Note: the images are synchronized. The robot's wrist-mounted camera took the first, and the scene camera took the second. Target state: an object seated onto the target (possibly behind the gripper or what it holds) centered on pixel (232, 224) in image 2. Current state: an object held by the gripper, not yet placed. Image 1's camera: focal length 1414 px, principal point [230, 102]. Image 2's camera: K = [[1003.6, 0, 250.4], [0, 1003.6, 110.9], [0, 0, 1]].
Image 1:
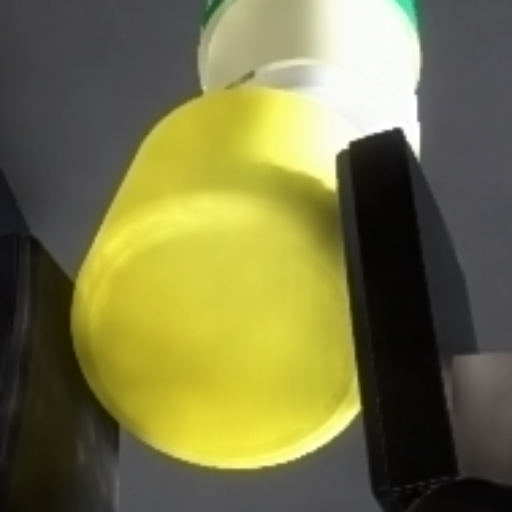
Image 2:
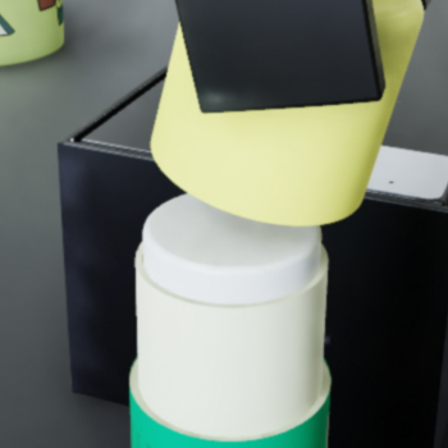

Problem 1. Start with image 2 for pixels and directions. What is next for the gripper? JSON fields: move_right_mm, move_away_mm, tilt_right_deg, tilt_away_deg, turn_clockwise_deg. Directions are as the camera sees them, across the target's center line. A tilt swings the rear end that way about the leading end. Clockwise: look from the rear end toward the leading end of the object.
{"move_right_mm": -3.4, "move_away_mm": -4.6, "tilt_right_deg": -13, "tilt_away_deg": 4, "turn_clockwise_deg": 0}
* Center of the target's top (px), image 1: [308, 177]
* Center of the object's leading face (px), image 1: [257, 212]
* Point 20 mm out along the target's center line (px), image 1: [307, 288]
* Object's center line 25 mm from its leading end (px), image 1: [228, 320]
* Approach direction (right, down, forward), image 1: [0.05, -0.55, 0.83]
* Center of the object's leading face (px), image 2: [257, 165]
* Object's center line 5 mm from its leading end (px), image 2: [266, 134]
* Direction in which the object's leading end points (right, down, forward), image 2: [-0.24, 0.88, 0.41]
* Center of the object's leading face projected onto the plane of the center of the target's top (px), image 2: [256, 209]
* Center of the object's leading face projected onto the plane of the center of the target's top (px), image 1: [259, 176]
